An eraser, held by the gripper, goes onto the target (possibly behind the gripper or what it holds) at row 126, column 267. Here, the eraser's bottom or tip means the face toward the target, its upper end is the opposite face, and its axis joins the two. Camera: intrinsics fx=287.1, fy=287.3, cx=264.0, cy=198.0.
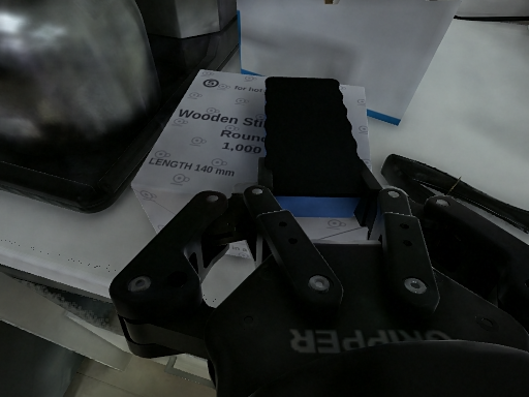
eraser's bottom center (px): [303, 151]
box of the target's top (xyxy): [127, 67, 378, 222]
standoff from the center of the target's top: 1.8 mm
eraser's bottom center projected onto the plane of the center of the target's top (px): [303, 153]
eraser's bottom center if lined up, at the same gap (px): [267, 124]

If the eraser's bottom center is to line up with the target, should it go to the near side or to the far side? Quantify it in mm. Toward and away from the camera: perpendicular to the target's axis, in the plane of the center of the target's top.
far side, 25.3 mm

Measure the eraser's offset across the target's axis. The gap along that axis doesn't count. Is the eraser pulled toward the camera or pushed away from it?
pulled

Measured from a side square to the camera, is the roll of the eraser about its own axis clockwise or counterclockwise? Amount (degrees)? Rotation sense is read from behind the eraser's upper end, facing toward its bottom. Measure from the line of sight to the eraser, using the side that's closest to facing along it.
counterclockwise, 11°

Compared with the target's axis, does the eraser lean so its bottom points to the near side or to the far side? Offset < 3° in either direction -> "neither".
neither

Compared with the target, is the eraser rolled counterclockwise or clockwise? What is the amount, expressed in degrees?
counterclockwise, 9°
